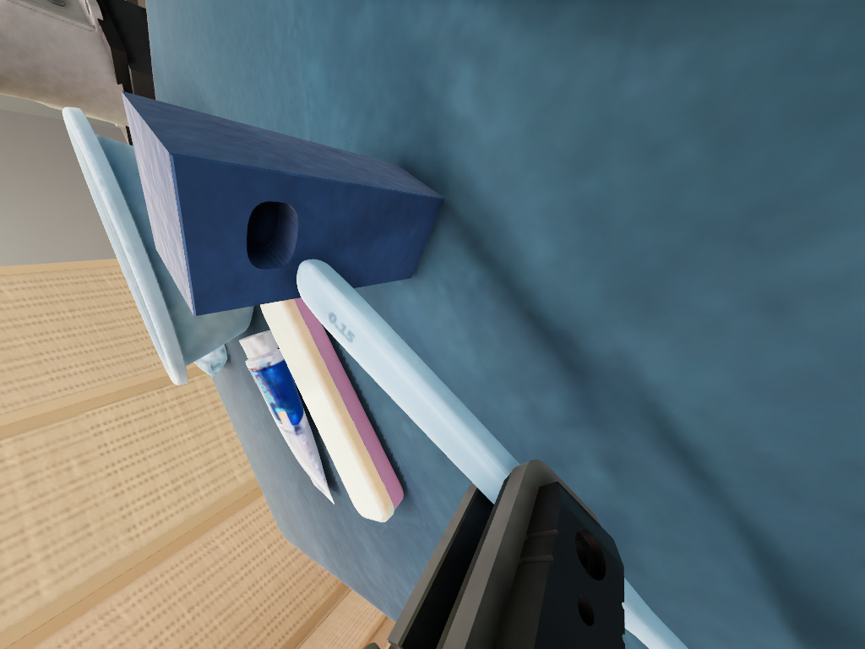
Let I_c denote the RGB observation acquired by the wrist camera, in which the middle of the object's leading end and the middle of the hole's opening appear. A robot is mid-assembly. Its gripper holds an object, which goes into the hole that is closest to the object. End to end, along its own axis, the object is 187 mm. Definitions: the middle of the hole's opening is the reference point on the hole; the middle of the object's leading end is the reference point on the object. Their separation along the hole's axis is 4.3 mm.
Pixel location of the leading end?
(301, 266)

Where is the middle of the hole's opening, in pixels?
(273, 237)

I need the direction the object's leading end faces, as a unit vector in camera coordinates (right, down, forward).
[-0.69, -0.71, 0.14]

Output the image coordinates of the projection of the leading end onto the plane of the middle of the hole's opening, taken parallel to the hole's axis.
(293, 258)

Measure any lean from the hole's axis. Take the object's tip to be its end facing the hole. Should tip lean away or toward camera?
away

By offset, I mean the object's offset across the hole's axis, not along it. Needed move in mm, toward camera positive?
9.0 mm

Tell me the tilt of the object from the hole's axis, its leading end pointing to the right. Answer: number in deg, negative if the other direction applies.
-1

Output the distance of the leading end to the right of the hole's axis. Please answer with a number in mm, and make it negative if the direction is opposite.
0.6

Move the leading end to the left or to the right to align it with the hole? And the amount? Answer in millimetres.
left, 0.6 mm
